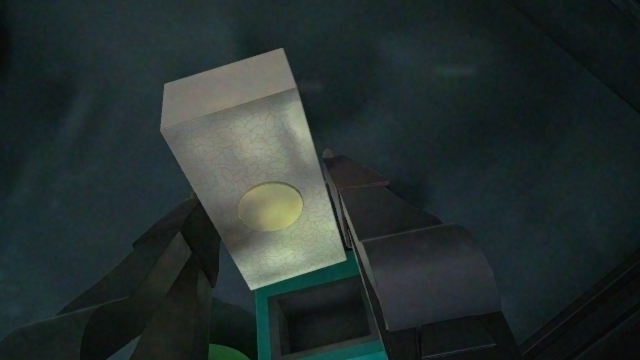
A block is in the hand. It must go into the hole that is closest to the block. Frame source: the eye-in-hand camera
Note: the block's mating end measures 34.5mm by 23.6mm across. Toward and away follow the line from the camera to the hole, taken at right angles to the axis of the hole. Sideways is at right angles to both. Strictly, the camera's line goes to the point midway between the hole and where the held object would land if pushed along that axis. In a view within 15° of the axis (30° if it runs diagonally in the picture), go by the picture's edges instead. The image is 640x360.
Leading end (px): (293, 249)
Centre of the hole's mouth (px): (321, 316)
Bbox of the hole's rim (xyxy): [276, 280, 371, 356]
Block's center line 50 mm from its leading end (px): (249, 143)
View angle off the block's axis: 41°
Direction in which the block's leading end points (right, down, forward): [0.21, 0.71, 0.67]
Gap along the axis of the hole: 34.6 mm
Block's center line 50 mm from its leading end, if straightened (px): (249, 146)
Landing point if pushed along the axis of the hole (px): (314, 298)
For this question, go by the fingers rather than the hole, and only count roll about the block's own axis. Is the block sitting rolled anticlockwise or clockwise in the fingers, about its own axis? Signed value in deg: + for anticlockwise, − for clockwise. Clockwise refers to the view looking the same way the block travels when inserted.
6
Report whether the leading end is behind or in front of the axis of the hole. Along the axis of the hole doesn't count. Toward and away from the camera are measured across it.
Behind
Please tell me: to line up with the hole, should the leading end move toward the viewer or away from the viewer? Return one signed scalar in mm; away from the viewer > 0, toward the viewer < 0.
-8.8
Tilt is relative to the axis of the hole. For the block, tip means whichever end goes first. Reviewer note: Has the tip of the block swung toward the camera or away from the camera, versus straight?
The tip has swung 2° toward the camera.
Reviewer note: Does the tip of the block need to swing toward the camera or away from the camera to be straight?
The tip needs to swing 2° away from the camera.
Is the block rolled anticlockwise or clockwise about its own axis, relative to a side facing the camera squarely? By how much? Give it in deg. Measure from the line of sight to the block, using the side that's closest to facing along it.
Clockwise, 7°
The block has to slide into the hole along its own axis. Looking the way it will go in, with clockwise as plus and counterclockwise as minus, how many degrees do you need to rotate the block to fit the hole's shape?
+5°
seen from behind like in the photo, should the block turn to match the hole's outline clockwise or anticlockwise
clockwise
